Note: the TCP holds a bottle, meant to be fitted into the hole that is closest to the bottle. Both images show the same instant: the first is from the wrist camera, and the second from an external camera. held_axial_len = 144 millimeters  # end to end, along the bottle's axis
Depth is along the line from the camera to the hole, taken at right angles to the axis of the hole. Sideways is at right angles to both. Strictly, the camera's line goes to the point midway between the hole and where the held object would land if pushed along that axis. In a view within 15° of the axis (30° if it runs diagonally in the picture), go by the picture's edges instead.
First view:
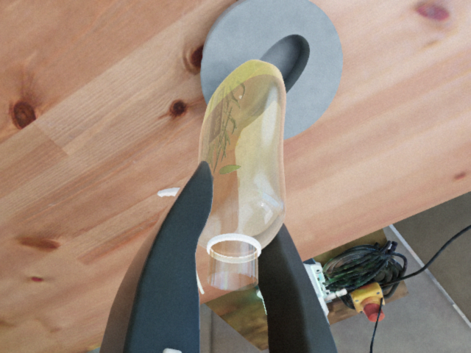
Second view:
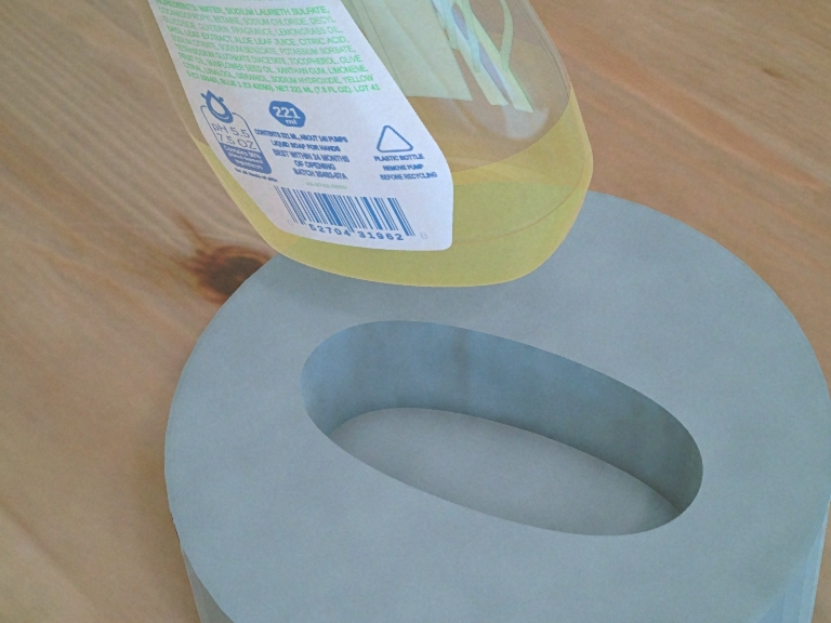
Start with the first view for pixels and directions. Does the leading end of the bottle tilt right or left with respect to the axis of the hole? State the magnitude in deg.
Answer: 14 deg right

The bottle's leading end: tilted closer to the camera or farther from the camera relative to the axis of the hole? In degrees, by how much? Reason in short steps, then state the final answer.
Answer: Leading end at (240, 95)
50 mm back along its center line: (238, 137)
If it were straight, that would be at (248, 119)
The difference has a component of 10.8 px farther from the camera
At about 1.45 px/mm, that's 10.8 / 1.45 = 7.4 mm
Its back end leans asin(7.4 / 50) = 9° that way, so its leading end points closer to the camera
Answer: 9 deg closer

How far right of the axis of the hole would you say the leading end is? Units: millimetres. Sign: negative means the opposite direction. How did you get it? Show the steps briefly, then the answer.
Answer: Leading end at (240, 95), hole at (272, 78)
Gap along the axis ≈ 27.4 mm
Pushed straight in, it lands at (237, 85)
Its miss has a component of 33.9 px left
Scale that way ≈ 1.2 px/mm
Offset = 33.9 / 1.2 = 28.2 mm
Answer: -28.2
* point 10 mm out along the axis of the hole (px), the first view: (274, 81)
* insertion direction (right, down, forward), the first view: [-0.08, -0.55, 0.83]
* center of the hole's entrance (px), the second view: (496, 423)
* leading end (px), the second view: (422, 211)
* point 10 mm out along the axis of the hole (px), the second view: (494, 389)
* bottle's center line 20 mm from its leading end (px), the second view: (384, 132)
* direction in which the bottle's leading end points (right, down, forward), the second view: [0.33, 0.66, 0.68]
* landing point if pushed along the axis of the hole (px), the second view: (431, 308)

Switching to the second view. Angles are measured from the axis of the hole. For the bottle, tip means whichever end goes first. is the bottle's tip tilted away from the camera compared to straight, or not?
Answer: no

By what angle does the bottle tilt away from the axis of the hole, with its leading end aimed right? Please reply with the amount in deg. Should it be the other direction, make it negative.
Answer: +15

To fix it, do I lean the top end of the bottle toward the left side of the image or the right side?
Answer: Right side
